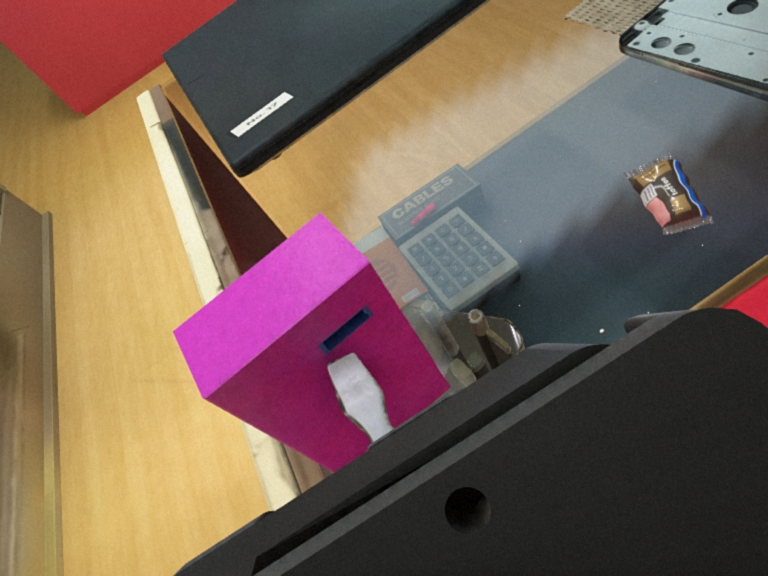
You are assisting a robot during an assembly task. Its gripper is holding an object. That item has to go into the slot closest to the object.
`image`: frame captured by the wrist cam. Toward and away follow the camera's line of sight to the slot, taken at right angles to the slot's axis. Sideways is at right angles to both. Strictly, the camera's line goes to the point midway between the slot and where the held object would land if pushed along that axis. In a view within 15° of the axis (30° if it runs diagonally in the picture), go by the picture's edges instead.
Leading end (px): (338, 357)
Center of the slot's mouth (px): (346, 329)
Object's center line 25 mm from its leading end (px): (376, 423)
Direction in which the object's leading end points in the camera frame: [-0.50, -0.77, 0.40]
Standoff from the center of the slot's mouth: 1.8 mm
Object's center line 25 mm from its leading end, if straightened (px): (379, 411)
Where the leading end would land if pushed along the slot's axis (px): (336, 353)
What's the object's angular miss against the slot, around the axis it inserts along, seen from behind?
5.6 degrees clockwise
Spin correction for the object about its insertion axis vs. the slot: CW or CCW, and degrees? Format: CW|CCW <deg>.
CCW 5.6
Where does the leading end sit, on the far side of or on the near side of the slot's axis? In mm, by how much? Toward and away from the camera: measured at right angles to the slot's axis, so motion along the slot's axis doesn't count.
Far side, 6.8 mm
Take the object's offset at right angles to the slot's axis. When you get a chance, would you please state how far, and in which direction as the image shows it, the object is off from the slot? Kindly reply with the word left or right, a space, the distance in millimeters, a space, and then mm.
left 7.3 mm
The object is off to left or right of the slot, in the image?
Left
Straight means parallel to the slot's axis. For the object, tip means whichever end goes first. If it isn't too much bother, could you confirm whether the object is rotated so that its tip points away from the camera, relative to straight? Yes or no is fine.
No
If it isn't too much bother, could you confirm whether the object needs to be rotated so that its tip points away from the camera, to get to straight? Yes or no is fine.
Yes
